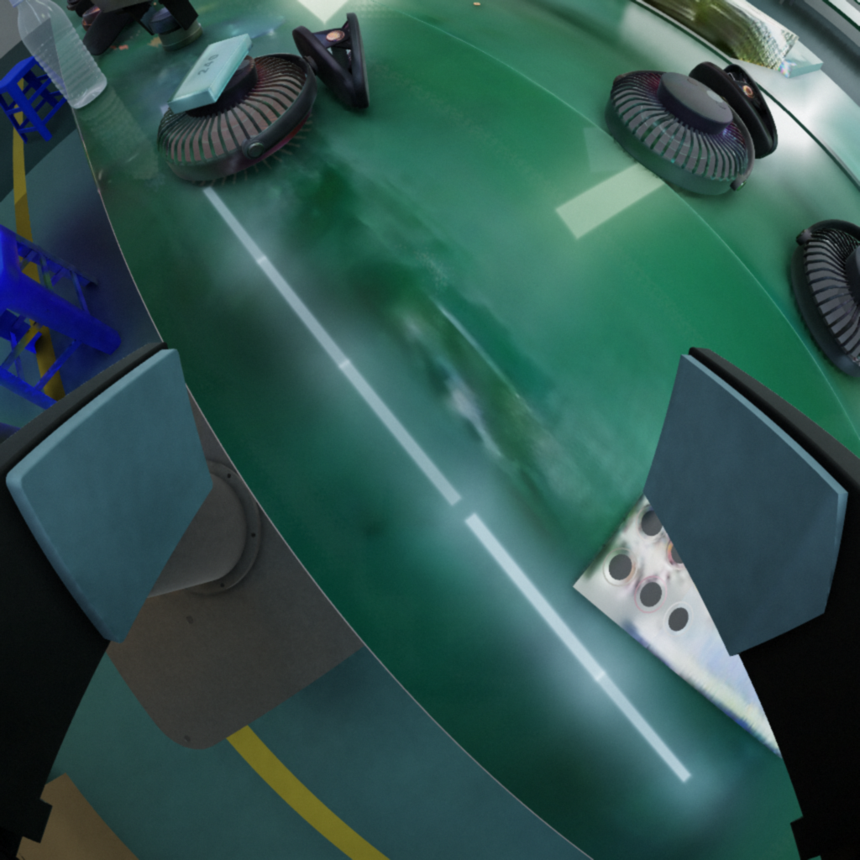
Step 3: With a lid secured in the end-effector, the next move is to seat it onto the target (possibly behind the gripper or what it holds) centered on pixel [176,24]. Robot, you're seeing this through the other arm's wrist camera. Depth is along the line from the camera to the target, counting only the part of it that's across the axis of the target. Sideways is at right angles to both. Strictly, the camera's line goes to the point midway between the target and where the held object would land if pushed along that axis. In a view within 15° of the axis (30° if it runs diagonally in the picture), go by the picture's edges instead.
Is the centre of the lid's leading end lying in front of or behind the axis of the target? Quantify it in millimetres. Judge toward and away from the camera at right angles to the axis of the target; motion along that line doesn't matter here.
Can't tell exactly from this view: probably between 17.0 mm in front and 6.0 mm behind. I'd look again from closer, or from another side.
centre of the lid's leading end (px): (173, 21)
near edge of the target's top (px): (178, 29)
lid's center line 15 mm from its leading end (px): (169, 13)
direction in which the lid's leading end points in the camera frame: [-0.02, 0.16, 0.99]
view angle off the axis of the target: 72.6 deg
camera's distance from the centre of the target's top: 73.9 cm
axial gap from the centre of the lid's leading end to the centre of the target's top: 8.4 mm
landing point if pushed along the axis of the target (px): (175, 25)
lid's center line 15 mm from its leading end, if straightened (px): (169, 13)
